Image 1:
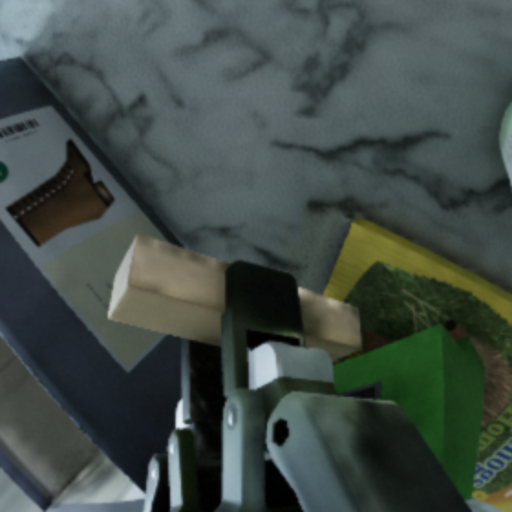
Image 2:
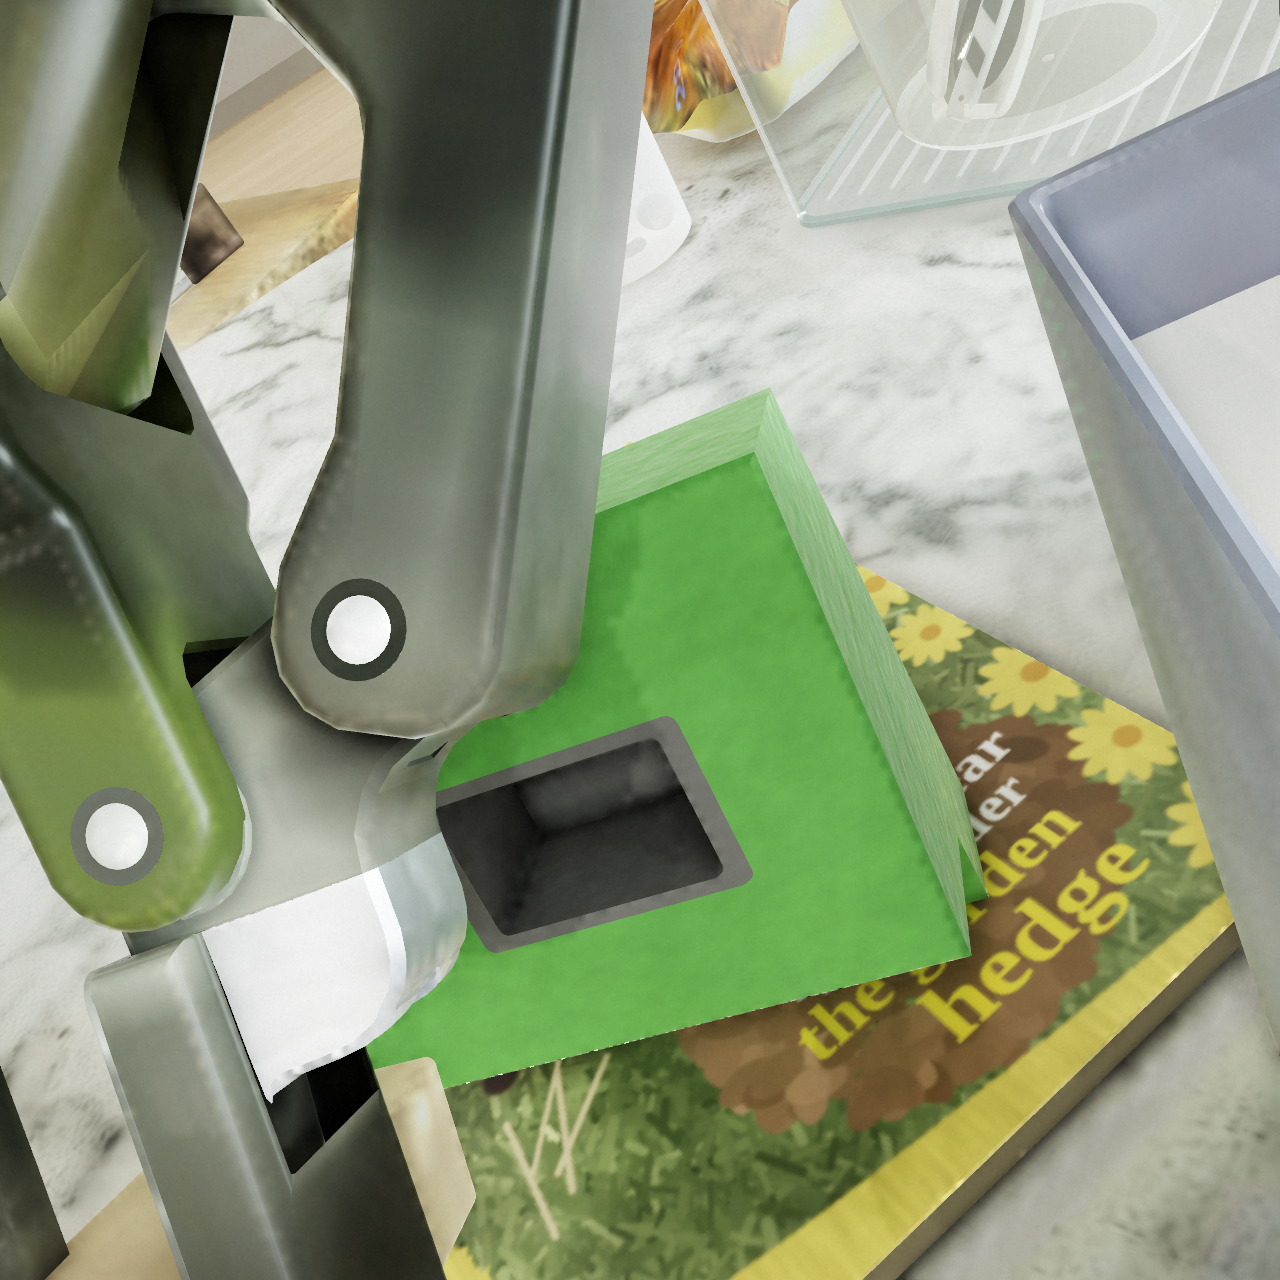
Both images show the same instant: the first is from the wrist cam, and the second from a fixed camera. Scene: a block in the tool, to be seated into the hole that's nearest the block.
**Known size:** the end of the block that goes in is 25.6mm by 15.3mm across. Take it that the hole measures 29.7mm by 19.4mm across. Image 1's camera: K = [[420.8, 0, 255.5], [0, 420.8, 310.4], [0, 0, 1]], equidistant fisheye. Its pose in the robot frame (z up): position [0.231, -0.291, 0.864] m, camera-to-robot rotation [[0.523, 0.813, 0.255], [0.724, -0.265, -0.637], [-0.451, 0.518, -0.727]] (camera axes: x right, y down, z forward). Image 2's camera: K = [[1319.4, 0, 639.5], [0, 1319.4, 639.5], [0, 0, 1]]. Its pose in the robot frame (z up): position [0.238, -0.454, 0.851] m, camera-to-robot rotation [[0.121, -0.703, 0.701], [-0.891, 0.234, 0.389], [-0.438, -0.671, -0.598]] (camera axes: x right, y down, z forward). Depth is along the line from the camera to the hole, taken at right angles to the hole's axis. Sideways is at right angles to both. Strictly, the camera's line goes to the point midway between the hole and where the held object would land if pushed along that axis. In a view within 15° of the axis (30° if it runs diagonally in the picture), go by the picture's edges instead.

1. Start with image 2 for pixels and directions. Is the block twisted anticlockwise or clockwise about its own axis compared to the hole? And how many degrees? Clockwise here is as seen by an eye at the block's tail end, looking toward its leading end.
clockwise, 6°
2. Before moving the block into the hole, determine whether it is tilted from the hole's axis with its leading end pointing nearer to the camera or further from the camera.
further
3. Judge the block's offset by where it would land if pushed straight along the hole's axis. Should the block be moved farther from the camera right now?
No
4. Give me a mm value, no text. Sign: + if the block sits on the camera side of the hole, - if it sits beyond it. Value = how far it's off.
-20
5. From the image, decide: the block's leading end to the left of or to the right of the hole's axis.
left
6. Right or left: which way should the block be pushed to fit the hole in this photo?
It should be pushed to the right.
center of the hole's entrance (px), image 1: (344, 414)
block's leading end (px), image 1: (336, 339)
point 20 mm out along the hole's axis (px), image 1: (313, 391)
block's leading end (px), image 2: (338, 1154)
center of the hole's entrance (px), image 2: (576, 842)
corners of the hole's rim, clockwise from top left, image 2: (427, 810), (657, 735), (726, 874), (502, 939)
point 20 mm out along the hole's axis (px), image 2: (538, 953)
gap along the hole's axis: 35 mm
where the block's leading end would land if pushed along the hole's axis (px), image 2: (439, 934)
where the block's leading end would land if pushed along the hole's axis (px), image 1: (390, 387)
